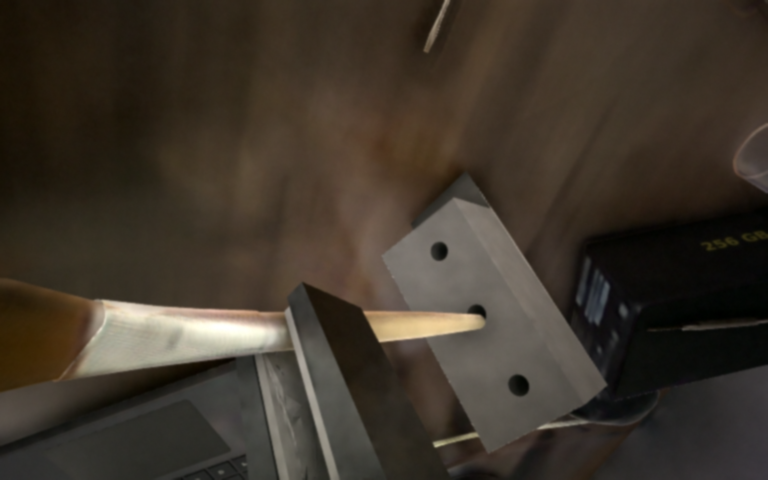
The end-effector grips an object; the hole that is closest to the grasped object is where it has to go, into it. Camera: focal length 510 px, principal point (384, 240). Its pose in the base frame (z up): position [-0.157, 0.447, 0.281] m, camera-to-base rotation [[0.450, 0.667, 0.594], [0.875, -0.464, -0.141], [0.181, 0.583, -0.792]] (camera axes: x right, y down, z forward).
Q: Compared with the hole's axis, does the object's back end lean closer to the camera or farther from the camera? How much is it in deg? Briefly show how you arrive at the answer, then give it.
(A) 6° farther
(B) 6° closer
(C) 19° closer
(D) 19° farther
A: If it were straight, the object would be seen about 24° from end-on
It's seen about 18° from end-on
Its back end leans 24 - 18 = 6° closer to the camera, so its leading end points farther from the camera
=> B
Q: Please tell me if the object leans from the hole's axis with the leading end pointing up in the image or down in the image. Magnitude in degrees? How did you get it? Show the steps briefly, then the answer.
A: Leading end at (480, 321)
50 mm back along its center line: (429, 324)
If it were straight, that would be at (415, 331)
The difference has a component of 5.7 px up in the image
At about 3.27 px/mm, that's 5.7 / 3.27 = 1.7 mm
Its back end leans asin(1.7 / 50) = 2° that way, so its leading end points down in the image
=> down, 2°
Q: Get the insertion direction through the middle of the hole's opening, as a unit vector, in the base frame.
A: [0.79, 0.34, -0.51]
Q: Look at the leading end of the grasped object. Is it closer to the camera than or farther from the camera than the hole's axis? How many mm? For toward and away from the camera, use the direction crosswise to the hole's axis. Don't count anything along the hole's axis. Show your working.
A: Leading end at (480, 321), hole at (476, 314)
Gap along the axis ≈ 6.8 mm
Pushed straight in, it lands at (486, 320)
Its miss has a component of 9.0 px closer to the camera
Scale that way ≈ 2.28 px/mm
Offset = 9.0 / 2.28 = 3.9 mm
=> closer, 3.9 mm
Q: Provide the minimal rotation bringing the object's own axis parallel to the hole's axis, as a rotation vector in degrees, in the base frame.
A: [3, 0, 5]
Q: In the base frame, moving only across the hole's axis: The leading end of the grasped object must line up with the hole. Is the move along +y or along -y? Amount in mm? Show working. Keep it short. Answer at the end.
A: Move down in the image ≈ -2.9 mm, along [0.61, -0.30, 0.73]
Move farther from the camera ≈ 3.9 mm, along [0.09, -0.89, -0.45]
y: -2.9 × -0.3 + 3.9 × -0.89 = -2.6 mm
=> -y, 2.6 mm
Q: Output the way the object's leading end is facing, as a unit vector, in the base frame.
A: [0.81, 0.23, -0.53]
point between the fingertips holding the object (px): (300, 332)
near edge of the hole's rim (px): (486, 313)
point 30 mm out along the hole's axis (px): (442, 319)
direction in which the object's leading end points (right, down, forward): [0.47, 0.12, 0.87]
